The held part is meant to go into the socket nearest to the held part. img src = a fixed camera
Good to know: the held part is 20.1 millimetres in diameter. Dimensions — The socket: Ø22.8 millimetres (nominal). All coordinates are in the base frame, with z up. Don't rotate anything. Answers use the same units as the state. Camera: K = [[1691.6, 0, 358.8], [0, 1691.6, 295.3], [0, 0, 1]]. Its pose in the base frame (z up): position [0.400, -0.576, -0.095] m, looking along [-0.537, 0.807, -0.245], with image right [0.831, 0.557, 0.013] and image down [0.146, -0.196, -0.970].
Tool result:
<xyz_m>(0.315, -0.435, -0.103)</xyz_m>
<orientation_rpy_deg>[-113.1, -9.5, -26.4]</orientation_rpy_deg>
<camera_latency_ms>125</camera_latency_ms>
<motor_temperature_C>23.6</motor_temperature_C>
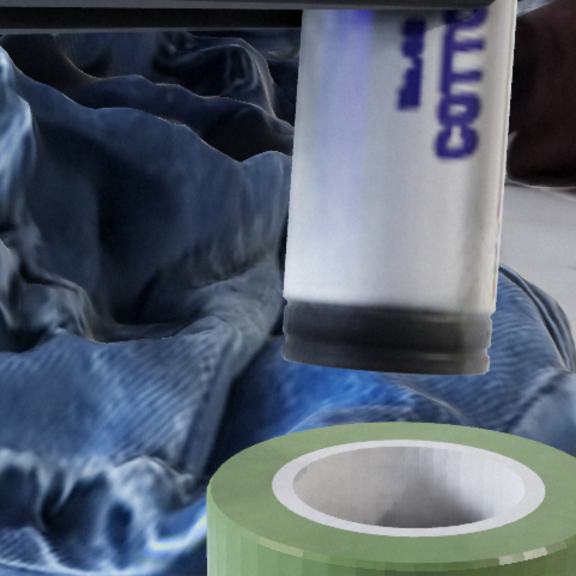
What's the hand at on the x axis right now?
0.315 m

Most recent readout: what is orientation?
[-113.1, -9.5, -26.4]

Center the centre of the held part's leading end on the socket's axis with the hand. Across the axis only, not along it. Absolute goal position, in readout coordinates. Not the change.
(0.316, -0.431, -0.103)
